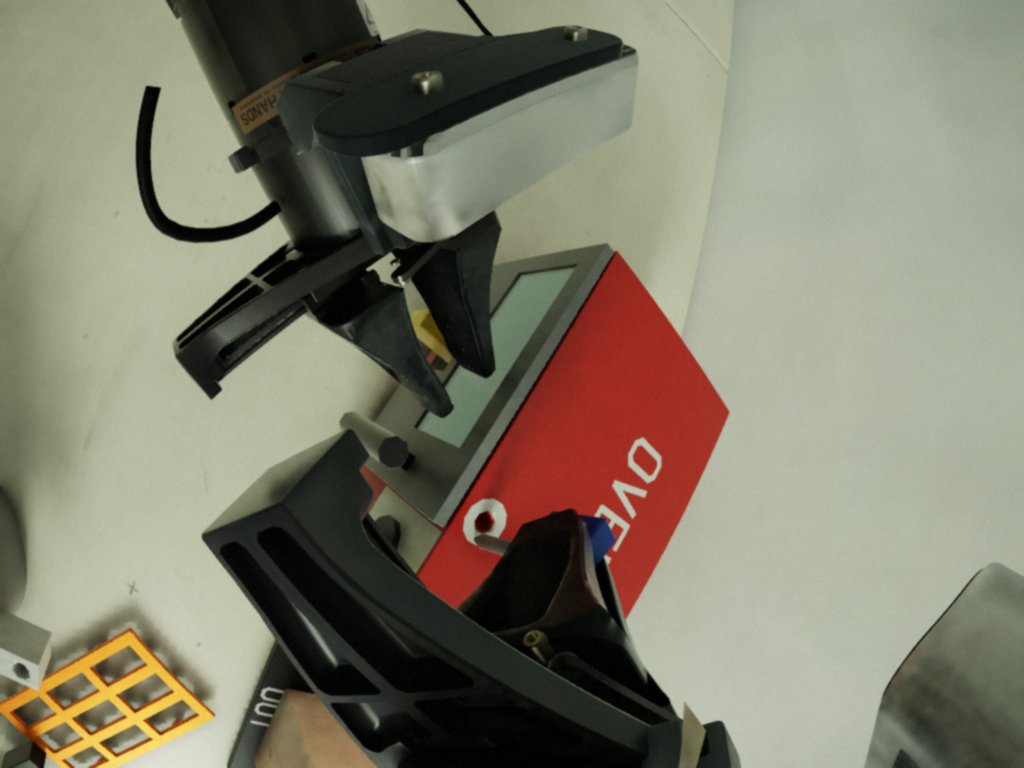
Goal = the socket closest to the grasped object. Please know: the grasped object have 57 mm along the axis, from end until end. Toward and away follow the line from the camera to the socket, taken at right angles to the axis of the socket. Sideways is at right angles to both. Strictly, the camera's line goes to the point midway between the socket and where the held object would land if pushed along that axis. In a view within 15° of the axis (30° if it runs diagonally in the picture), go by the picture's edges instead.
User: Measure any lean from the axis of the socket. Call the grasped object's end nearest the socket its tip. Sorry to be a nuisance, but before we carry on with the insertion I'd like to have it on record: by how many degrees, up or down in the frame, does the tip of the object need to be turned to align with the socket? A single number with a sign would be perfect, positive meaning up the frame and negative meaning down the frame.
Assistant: +11.2°
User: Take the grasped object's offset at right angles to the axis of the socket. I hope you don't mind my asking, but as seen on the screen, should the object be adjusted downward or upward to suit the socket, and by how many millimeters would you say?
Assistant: Upward, 8 mm
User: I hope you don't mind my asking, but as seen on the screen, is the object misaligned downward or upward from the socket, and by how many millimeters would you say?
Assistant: Downward, 8 mm
